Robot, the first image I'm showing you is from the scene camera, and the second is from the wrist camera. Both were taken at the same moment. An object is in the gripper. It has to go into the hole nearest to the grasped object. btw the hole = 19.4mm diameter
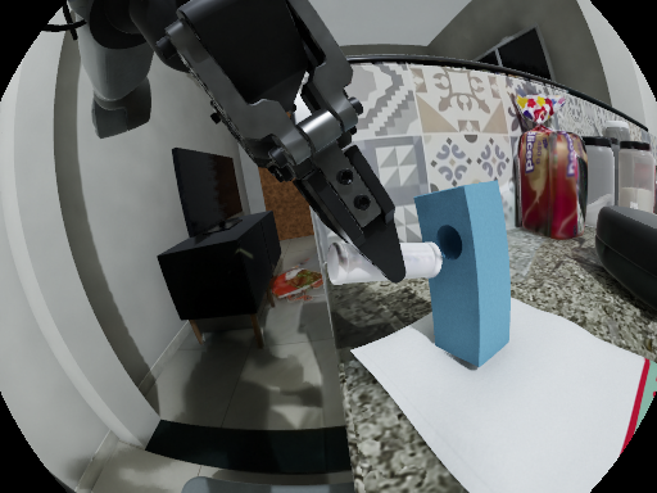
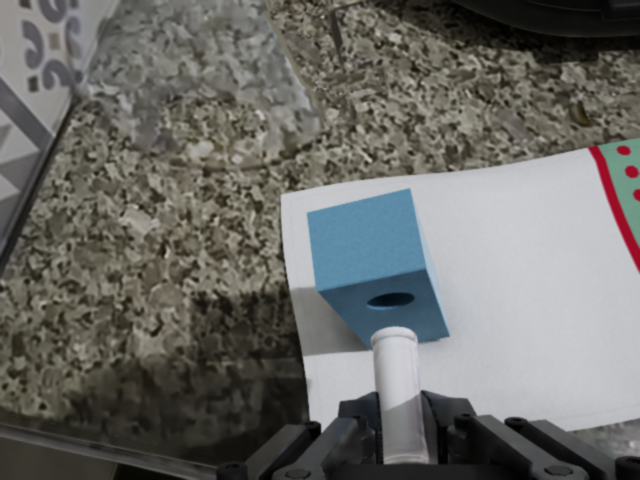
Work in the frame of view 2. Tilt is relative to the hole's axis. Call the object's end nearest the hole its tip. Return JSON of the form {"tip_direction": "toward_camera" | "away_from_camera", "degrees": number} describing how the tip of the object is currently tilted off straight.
{"tip_direction": "away_from_camera", "degrees": 13}
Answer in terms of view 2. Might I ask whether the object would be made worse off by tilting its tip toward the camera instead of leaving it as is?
No
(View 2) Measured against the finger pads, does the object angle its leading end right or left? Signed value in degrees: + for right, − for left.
-1
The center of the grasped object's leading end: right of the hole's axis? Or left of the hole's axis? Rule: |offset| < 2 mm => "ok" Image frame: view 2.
ok
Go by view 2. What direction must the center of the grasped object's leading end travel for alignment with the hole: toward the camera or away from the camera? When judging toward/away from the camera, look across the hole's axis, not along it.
Toward
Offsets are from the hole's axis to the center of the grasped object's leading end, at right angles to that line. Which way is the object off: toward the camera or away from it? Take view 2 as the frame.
Away from the camera, 6.2 mm.
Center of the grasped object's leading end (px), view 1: (431, 259)
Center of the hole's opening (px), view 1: (448, 242)
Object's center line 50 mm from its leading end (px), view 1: (339, 263)
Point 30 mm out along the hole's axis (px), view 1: (406, 257)
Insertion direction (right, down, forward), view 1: [0.92, -0.24, 0.30]
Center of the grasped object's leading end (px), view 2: (393, 337)
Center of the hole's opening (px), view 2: (390, 301)
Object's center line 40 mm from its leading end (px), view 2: (402, 436)
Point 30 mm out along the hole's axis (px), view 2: (403, 376)
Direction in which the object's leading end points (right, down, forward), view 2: [-0.01, -0.79, 0.61]
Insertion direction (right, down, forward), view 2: [-0.11, -0.90, 0.42]
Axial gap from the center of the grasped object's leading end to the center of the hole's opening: 13.0 mm
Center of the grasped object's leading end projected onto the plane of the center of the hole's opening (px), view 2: (388, 306)
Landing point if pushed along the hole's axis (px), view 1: (447, 253)
